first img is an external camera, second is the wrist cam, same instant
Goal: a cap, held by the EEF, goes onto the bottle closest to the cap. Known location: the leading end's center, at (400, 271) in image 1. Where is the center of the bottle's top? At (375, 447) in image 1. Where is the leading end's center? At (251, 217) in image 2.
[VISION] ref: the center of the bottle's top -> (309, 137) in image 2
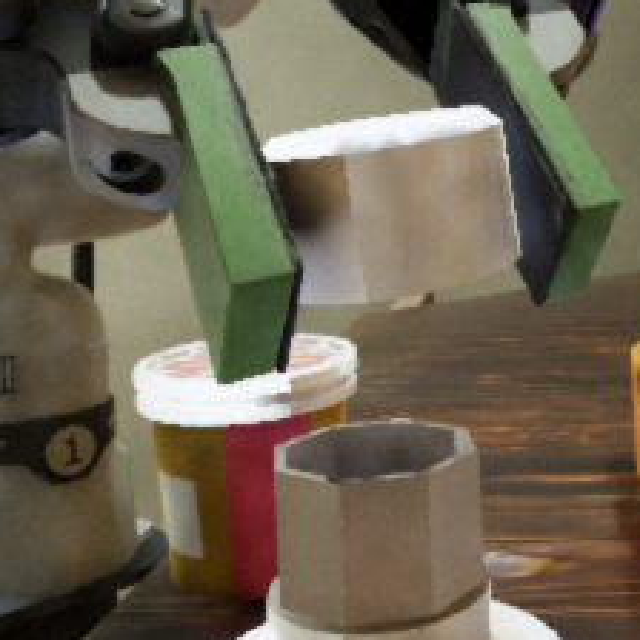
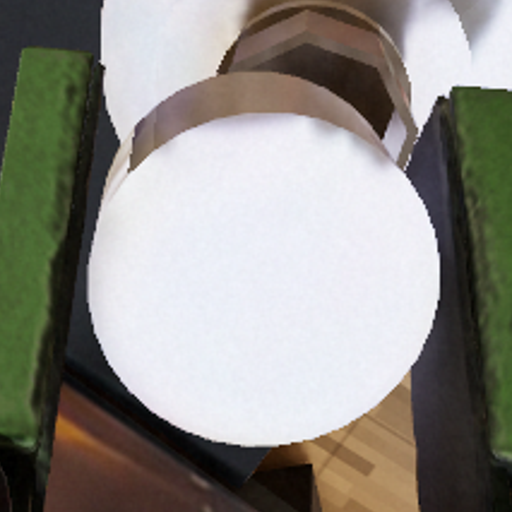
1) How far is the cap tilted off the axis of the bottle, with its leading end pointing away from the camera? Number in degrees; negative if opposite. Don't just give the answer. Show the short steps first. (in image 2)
Leading end at (251, 217)
20 mm back along its center line: (266, 290)
If it were straight, that would be at (239, 292)
The difference has a component of 3.9 px nearer to the camera
At about 10.19 px/mm, that's 3.9 / 10.19 = 0.4 mm
Its tail end leans asin(0.4 / 20) = 1° that way, so its leading end points further from the camera
So: 1
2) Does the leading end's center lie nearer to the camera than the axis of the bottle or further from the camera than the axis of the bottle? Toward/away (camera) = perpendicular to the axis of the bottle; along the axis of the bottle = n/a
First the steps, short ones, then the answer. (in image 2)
Image 2: leading end at (251, 217), bottle at (309, 137)
Image 1: leading end at (400, 271), bottle at (375, 447)
Let g be the gap along the axis, d the offset away from image 2's camera, and s the offset to the right in image 2
s ≈ -6.0 mm
In image 2 it looks 8.9 mm out along the axis: 0.27 g + 0.96 d + 0.08 s = 8.9
In image 1 it looks 22.7 mm out along the axis: 0.96 g + 0.27 d - 0.09 s = 22.7
Solving: g = 22.1 mm, d = 3.6 mm
So: Further
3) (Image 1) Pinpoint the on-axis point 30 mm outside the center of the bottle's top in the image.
(364, 219)
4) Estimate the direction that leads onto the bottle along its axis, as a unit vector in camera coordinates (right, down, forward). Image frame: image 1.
[0.05, 1.00, 0.01]
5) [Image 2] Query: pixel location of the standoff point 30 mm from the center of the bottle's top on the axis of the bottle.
(308, 217)
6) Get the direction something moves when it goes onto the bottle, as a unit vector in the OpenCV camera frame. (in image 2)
[0.07, -0.19, 0.98]
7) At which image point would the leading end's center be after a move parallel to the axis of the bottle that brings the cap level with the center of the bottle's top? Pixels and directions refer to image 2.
(261, 158)
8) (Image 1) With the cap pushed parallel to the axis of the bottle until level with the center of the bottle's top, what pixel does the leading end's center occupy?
(408, 432)
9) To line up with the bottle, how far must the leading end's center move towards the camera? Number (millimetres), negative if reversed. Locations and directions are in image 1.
5.3
